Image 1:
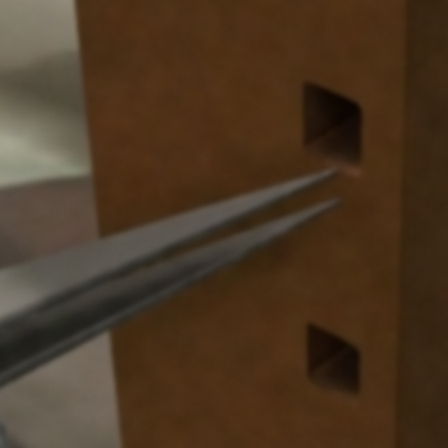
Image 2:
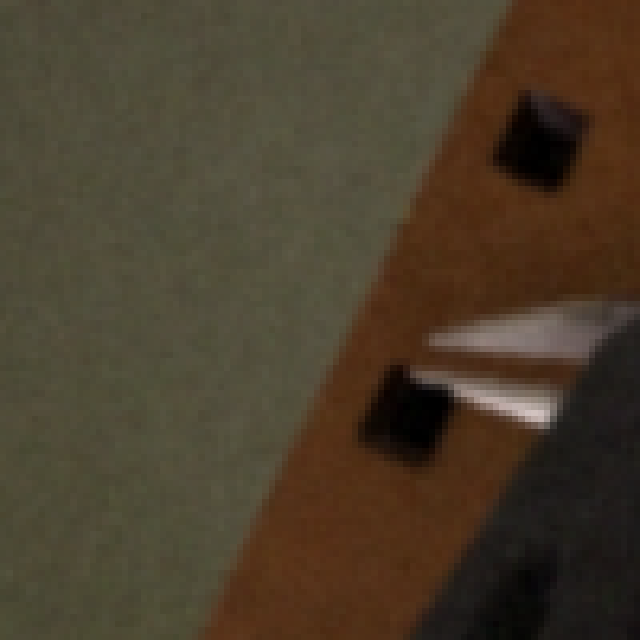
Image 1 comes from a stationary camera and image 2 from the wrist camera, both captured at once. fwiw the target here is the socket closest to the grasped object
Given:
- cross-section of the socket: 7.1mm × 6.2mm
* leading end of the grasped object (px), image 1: [337, 186]
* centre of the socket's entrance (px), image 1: [332, 129]
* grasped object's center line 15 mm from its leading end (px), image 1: [171, 255]
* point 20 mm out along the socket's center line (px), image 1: [154, 240]
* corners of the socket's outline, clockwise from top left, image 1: [302, 78], [362, 104], [361, 180], [303, 153]
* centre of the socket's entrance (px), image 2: [406, 416]
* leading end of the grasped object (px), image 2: [419, 357]
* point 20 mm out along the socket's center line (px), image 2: [376, 421]
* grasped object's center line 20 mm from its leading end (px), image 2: [502, 366]
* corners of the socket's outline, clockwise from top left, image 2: [392, 359], [461, 392], [421, 474], [352, 440]
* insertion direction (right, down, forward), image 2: [0.00, 0.12, 0.99]
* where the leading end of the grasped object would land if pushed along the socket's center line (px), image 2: [420, 357]
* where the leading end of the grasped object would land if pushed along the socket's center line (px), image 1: [342, 182]

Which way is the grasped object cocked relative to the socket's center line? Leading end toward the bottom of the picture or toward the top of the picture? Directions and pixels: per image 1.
down

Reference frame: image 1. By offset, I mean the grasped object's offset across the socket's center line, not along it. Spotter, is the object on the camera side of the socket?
No

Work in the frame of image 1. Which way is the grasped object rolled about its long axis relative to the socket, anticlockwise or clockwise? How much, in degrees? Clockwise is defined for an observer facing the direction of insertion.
1° anticlockwise

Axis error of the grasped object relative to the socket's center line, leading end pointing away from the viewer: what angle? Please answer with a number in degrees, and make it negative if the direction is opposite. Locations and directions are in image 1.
-21

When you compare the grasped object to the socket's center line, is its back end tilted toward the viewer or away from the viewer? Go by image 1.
away

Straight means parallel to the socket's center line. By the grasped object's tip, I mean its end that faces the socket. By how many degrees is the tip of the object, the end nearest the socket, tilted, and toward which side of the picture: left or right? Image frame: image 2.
23° to the left
